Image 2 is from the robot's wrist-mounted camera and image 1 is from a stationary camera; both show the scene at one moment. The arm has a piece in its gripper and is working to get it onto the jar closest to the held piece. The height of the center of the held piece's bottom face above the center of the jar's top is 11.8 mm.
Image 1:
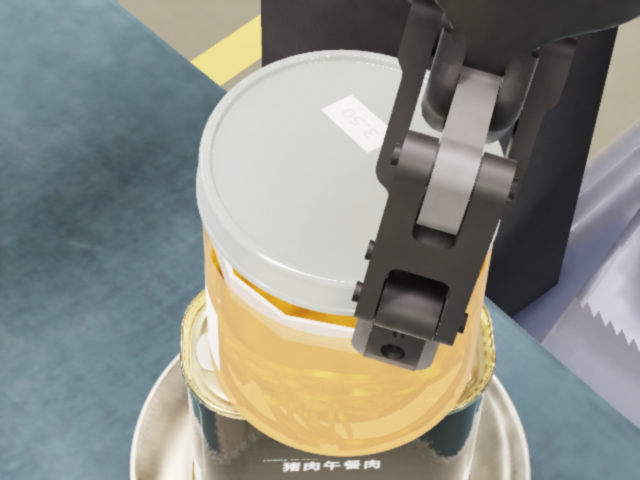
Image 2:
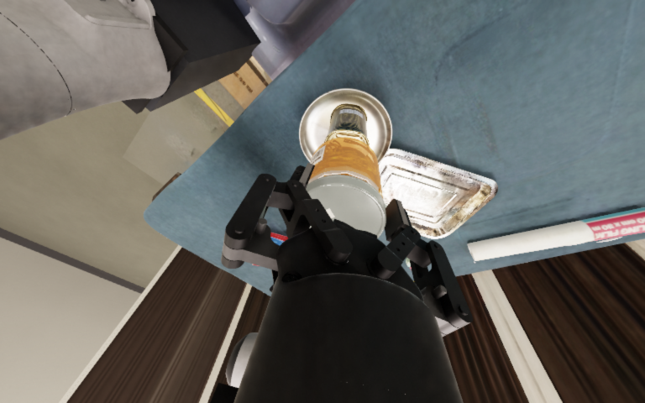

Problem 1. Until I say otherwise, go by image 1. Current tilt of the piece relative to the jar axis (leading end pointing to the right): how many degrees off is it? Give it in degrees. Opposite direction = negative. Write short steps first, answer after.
Leading end at (349, 190)
10 mm back along its center line: (352, 167)
If it were straight, that would be at (350, 168)
The difference has a component of 2.2 px to the right
At about 3.66 px/mm, that's 2.2 / 3.66 = 0.6 mm
Its tail end leans asin(0.6 / 10) = 3° that way, so its leading end points to the left
Answer: -3

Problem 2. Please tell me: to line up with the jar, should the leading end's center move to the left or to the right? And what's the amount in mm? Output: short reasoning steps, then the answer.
Leading end at (349, 190), jar at (348, 217)
Gap along the axis ≈ 11.8 mm
Pushed straight on, it lands at (347, 216)
Its miss has a component of 0.6 px to the left
Scale that way ≈ 3.53 px/mm
Offset = 0.6 / 3.53 = 0.2 mm
Answer: Right, 0.2 mm

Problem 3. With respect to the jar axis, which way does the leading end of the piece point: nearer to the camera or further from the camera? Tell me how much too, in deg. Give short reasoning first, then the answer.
If it were straight, the piece would be seen about 38° from end-on
It's seen about 39° from end-on
Its tail end leans 39 - 38 = 1° further from the camera, so its leading end points nearer to the camera
Answer: Nearer, 1°

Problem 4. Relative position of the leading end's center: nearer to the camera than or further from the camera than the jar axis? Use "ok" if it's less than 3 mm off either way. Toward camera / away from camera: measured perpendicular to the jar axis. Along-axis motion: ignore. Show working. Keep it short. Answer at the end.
Image 1: leading end at (349, 190), jar at (348, 217)
Image 2: leading end at (339, 212), jar at (340, 204)
Let g be the gap along the axis, d the offset away from image 1's camera, and s the offset to the right in image 1
s ≈ -0.2 mm
In image 1 it looks 7.3 mm out along the axis: 0.6 g + 0.8 d = 7.3
In image 2 it looks 8.1 mm out along the axis: 0.68 g - 0.12 d - 0.72 s = 8.1
Solving: g = 11.8 mm, d = 0.3 mm
Answer: ok

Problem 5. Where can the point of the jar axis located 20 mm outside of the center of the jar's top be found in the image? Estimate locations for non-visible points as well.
(350, 173)

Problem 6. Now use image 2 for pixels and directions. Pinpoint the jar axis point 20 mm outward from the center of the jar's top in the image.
(339, 218)

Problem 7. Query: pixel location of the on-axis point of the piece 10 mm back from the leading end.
(338, 219)

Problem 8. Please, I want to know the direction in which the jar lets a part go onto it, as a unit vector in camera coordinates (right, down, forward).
[0.12, -0.67, 0.73]

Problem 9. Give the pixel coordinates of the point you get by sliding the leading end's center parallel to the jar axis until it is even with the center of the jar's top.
(340, 204)
